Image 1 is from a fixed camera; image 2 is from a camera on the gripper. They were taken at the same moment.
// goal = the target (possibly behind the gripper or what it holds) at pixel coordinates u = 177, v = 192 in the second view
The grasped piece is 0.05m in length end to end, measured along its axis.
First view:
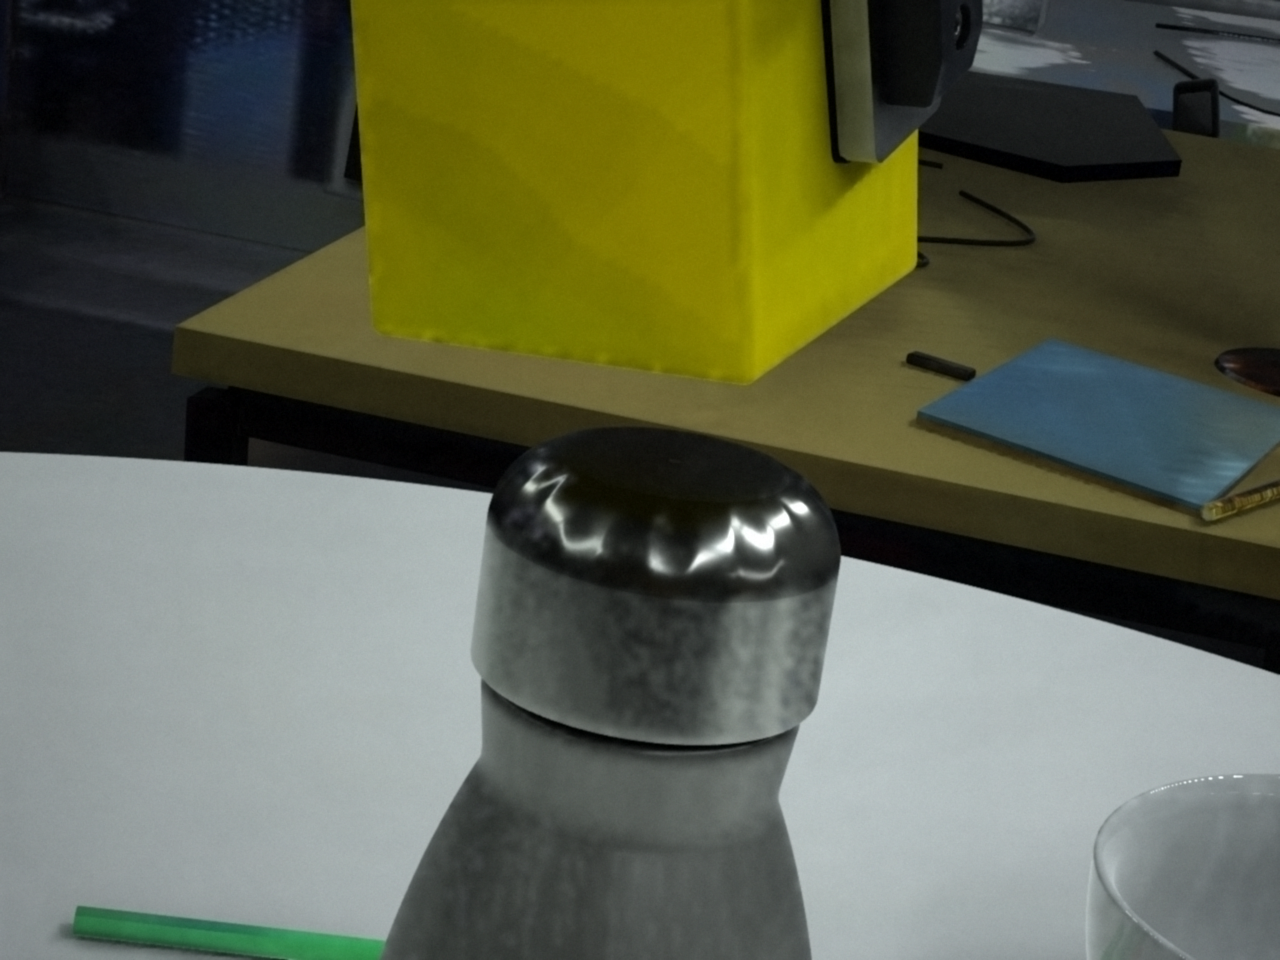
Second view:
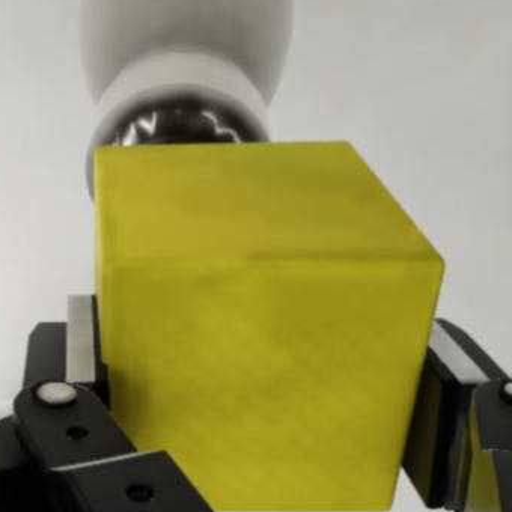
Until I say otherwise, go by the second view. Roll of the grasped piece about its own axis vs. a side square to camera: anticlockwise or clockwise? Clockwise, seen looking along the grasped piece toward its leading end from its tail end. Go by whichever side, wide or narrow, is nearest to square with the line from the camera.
Clockwise
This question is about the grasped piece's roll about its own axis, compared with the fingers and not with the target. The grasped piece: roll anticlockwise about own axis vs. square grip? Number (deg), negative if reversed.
0
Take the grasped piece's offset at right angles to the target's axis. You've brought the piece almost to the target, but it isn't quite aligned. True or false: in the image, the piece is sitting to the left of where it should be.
False
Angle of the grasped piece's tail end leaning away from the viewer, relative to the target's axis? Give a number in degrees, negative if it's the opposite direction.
-7
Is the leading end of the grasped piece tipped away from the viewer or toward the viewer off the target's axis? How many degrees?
7 degrees away
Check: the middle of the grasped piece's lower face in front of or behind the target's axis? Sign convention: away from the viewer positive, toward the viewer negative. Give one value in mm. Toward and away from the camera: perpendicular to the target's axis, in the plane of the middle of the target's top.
4.7
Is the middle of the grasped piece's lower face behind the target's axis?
Yes
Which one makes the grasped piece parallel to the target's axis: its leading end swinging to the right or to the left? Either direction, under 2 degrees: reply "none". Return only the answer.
Right
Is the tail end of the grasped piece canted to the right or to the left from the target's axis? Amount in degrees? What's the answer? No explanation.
7 degrees right
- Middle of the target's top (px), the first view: (675, 461)
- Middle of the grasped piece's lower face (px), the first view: (652, 303)
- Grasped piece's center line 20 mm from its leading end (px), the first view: (647, 140)
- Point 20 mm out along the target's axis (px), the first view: (698, 299)
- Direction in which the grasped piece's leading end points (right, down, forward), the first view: [0.03, 0.93, 0.36]
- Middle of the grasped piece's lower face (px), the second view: (213, 253)
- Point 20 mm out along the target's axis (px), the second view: (175, 242)
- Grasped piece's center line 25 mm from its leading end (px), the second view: (232, 316)
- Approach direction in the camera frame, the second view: [0.15, -0.58, 0.80]
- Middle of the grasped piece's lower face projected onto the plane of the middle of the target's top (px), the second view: (212, 209)
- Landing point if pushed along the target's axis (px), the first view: (633, 437)
